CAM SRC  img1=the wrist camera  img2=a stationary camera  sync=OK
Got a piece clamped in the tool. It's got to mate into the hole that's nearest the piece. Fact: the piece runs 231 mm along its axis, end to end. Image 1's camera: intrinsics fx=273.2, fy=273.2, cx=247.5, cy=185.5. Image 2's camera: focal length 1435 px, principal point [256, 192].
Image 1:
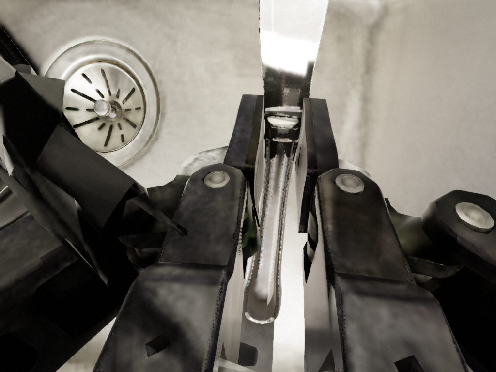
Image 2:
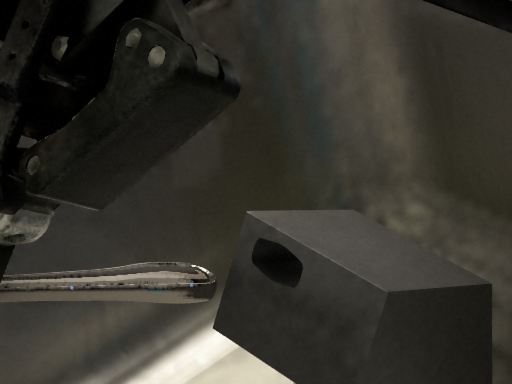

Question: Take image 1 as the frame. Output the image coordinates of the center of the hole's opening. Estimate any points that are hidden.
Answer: [236, 353]
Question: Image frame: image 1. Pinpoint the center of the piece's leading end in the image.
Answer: [259, 317]
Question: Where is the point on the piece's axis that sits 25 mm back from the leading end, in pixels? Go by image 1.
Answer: [262, 290]
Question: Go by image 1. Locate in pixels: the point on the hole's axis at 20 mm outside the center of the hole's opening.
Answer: [238, 333]
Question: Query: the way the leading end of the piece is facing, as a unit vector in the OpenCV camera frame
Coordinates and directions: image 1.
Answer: [-0.05, 0.83, 0.55]
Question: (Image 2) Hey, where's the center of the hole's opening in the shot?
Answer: [276, 262]
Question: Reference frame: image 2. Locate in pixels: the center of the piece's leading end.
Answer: [207, 280]
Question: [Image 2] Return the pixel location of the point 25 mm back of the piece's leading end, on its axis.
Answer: [155, 282]
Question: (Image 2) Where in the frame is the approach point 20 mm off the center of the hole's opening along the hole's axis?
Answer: [236, 264]
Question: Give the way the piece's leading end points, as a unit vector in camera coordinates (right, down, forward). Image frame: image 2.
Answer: [0.68, 0.02, 0.73]
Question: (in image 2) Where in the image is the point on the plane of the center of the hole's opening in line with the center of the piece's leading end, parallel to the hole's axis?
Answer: [248, 278]
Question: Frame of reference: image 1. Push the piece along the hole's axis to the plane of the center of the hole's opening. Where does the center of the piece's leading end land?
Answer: [256, 337]
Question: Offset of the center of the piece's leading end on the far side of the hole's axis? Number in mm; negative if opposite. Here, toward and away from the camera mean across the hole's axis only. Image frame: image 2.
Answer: +14.0
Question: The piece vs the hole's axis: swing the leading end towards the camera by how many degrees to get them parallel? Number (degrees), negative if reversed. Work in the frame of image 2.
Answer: +1
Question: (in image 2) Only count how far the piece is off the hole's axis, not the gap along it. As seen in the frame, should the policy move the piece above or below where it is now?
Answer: Above
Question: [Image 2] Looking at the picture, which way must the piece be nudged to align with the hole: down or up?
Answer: Up
